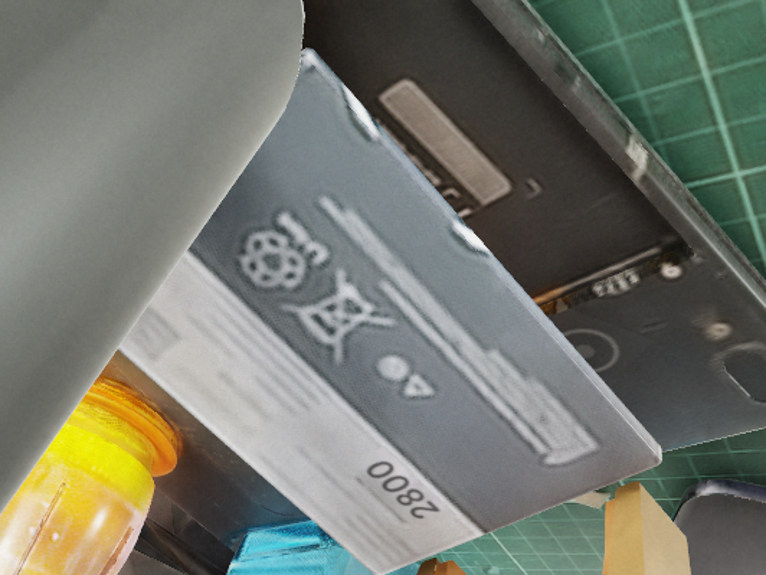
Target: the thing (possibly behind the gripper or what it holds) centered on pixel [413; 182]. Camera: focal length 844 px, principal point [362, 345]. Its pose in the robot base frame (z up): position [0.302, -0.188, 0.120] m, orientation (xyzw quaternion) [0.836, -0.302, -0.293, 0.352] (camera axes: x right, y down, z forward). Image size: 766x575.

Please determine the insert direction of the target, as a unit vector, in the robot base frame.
[0.00, 0.00, -1.00]

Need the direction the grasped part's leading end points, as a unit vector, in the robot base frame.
[-0.20, -0.14, -0.97]

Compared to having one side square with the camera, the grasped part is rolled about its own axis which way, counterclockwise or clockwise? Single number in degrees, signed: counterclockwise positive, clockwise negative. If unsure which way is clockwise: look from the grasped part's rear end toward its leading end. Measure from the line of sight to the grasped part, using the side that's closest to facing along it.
-30

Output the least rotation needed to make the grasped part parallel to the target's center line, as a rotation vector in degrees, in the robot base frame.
[8, -12, 0]

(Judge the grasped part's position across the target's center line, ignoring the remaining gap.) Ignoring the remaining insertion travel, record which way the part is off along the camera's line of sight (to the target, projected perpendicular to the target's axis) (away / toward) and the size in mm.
Away, 3.0 mm

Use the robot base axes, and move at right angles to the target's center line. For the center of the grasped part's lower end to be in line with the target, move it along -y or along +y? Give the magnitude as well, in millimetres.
+y, 2.3 mm

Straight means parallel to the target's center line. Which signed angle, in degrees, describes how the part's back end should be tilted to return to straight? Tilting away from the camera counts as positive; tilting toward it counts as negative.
+14°

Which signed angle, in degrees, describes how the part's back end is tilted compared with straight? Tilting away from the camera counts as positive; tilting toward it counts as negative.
-14°

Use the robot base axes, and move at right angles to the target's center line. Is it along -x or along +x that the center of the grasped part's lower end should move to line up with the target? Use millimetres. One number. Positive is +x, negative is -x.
2.1
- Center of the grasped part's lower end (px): [353, 360]
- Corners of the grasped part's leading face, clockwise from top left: [61, 278], [311, 42], [665, 448], [381, 563]
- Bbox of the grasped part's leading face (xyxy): [61, 42, 665, 563]
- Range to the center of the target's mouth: 15.3 cm
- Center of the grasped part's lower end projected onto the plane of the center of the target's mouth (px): [414, 195]
